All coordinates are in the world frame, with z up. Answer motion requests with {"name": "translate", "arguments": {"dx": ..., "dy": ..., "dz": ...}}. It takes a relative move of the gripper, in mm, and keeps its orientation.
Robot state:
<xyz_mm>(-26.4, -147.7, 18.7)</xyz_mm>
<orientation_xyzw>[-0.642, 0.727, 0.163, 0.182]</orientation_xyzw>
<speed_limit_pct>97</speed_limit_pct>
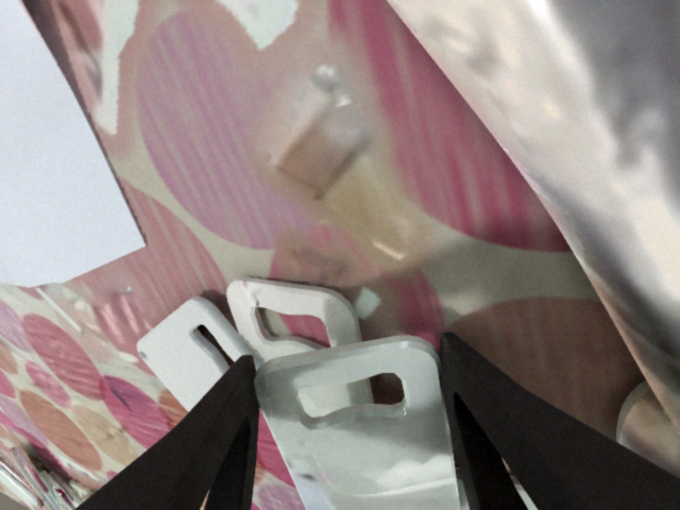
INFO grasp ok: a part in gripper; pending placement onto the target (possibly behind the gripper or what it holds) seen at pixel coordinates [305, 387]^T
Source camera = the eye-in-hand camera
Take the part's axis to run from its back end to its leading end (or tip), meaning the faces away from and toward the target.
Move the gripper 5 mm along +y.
{"name": "translate", "arguments": {"dx": 0.0, "dy": 5.0, "dz": 0.0}}
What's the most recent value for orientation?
[-0.642, 0.727, 0.163, 0.182]
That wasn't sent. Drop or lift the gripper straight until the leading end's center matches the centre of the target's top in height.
{"name": "translate", "arguments": {"dx": 0.0, "dy": 0.0, "dz": -13.5}}
